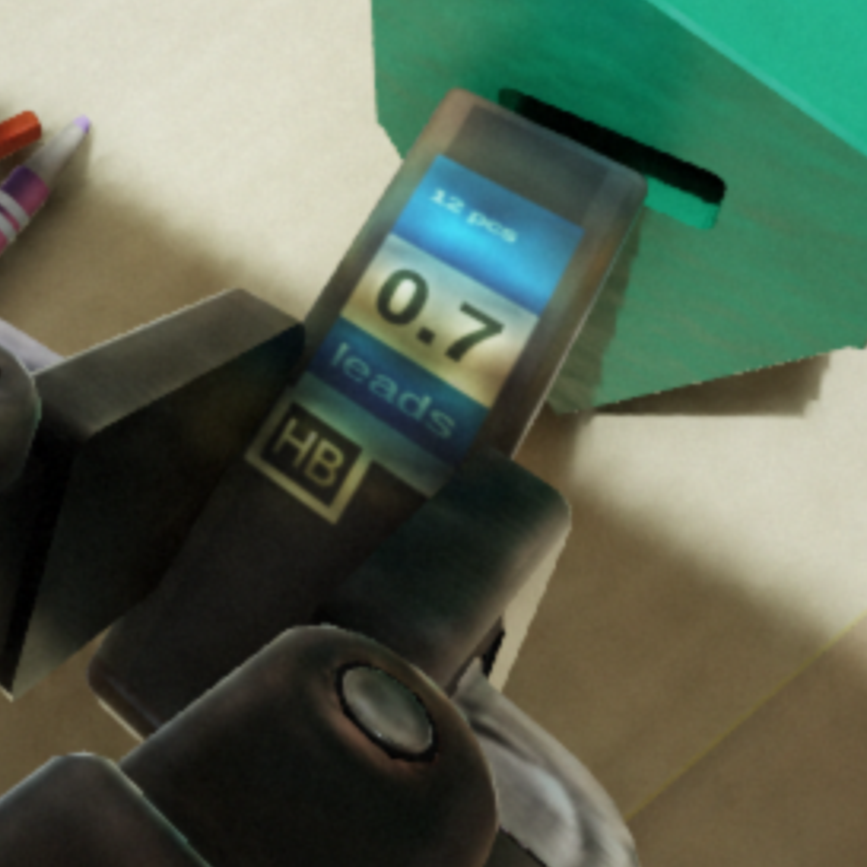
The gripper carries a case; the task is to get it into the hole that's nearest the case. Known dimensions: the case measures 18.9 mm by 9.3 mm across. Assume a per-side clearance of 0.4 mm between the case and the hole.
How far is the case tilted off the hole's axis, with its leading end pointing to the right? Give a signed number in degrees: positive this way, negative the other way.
1
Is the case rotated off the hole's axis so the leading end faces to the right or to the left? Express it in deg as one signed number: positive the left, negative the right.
-1
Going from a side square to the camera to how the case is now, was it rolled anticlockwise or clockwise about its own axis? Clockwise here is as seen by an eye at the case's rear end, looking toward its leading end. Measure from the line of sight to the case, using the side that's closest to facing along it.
anticlockwise
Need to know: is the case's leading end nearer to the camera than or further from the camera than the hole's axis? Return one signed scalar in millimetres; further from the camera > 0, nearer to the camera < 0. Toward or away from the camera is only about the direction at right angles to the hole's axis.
2
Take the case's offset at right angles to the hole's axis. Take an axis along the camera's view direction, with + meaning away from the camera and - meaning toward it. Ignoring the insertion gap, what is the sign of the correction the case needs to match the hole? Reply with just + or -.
-
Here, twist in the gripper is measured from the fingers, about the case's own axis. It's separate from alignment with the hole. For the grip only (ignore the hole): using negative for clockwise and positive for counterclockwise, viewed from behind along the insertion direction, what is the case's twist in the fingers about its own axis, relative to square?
-5°
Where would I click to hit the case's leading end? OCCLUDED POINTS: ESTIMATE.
[543, 146]
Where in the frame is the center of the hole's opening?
[602, 157]
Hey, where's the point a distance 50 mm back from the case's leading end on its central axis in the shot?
[284, 600]
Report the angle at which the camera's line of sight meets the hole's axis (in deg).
59 deg
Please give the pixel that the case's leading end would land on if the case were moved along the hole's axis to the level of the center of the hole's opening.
[546, 140]
